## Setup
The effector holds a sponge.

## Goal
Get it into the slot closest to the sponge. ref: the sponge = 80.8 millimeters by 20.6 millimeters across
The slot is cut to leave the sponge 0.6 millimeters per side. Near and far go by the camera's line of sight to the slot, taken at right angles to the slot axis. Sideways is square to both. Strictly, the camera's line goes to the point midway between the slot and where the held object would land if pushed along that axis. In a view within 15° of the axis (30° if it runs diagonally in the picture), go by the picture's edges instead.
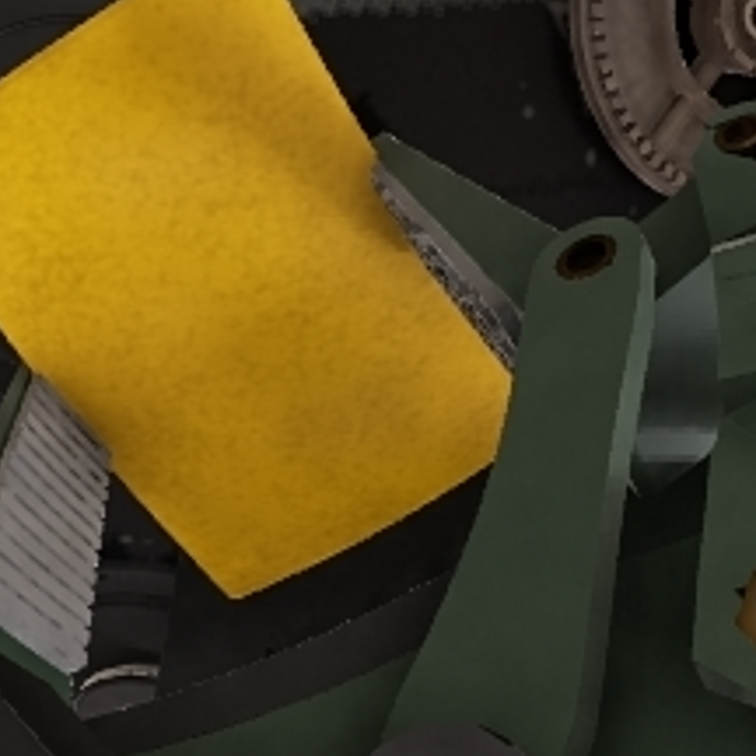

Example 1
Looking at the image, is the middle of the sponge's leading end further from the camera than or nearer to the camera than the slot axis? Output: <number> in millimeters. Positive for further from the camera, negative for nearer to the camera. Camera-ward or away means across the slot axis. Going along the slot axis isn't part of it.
7
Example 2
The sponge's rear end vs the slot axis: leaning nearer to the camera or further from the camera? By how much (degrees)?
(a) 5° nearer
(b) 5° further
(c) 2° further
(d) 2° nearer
a
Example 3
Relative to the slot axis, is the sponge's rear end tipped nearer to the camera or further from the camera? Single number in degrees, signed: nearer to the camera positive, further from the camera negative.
5
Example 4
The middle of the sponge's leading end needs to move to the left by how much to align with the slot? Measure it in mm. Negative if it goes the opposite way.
10
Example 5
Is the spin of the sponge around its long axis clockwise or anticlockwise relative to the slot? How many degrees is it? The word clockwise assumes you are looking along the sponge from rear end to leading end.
0°
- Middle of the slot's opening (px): [413, 604]
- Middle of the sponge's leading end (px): [381, 502]
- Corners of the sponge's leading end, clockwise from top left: [232, 551], [516, 387], [551, 428], [233, 605]
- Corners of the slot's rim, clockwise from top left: [266, 645], [550, 487], [585, 535], [266, 705]
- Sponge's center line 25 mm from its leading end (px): [322, 429]
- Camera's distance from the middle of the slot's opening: 17.5 cm
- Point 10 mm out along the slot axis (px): [391, 580]
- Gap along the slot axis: 25 mm
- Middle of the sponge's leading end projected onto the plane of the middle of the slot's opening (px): [435, 565]
